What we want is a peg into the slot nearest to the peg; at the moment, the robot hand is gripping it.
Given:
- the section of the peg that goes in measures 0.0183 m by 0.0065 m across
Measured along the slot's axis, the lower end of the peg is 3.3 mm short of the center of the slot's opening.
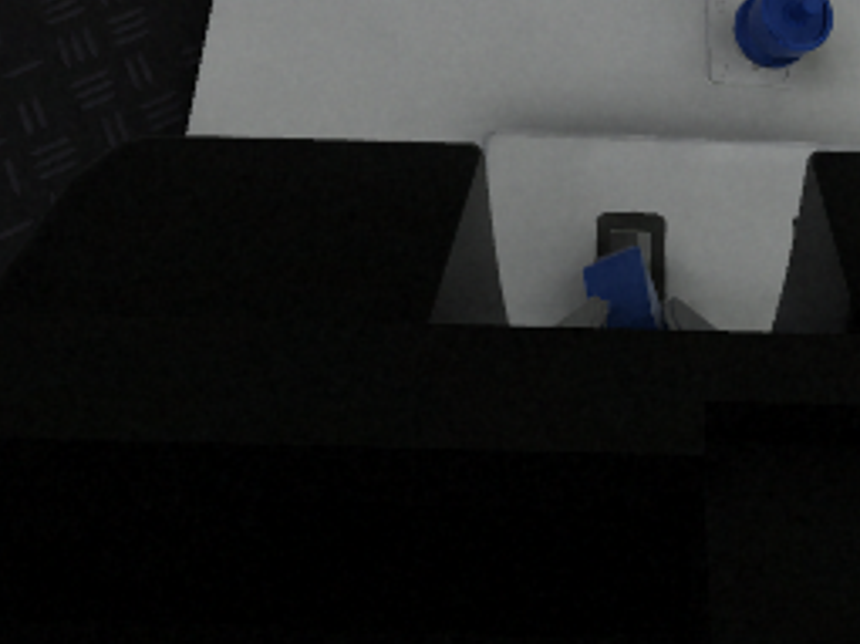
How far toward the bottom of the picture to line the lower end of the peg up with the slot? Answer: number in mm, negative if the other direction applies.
-2.2

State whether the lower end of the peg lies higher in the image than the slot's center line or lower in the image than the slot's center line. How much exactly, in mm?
2.2 mm lower

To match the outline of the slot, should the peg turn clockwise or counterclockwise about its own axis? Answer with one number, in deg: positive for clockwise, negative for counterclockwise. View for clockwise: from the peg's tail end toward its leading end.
23

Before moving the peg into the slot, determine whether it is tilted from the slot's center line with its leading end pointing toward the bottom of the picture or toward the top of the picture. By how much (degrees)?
14° up

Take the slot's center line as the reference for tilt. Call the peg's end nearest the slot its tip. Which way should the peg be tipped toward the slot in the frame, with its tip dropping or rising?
dropping
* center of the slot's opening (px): (630, 292)
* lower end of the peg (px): (635, 307)
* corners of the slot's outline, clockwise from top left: (609, 228), (652, 229), (652, 358), (607, 359)
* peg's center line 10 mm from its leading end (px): (634, 325)
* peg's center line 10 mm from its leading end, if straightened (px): (649, 308)
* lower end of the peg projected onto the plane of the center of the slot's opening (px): (630, 307)
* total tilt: 19°
